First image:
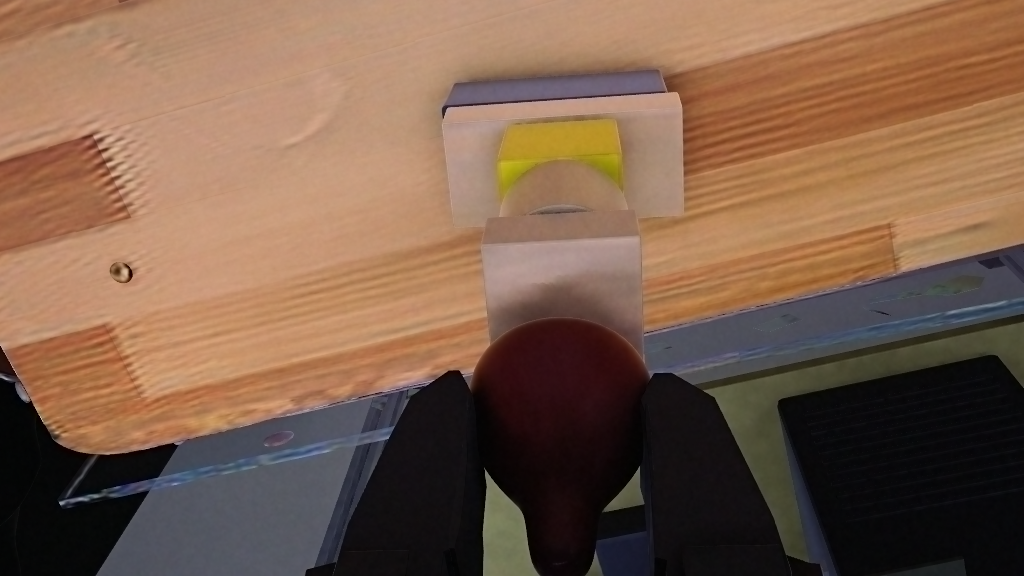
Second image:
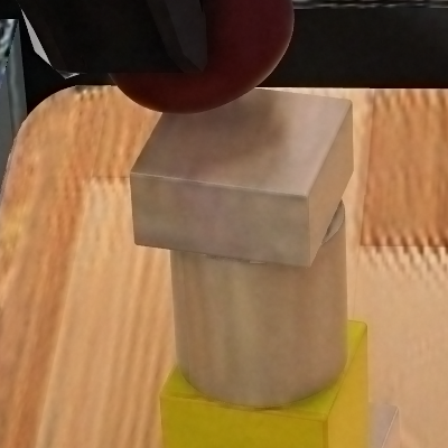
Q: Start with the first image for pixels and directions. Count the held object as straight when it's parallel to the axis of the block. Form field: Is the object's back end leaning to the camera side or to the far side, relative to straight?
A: The back end leans 23° to the far side.

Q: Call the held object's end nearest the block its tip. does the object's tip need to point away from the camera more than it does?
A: yes

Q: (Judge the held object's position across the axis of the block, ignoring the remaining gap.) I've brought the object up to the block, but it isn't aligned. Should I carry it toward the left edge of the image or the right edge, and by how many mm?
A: The right edge, 0.7 mm

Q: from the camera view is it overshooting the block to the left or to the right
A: to the left

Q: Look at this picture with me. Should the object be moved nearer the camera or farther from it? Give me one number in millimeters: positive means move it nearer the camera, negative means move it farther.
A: +3.4 mm

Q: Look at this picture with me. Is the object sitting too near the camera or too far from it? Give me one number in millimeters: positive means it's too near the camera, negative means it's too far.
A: -3.4 mm
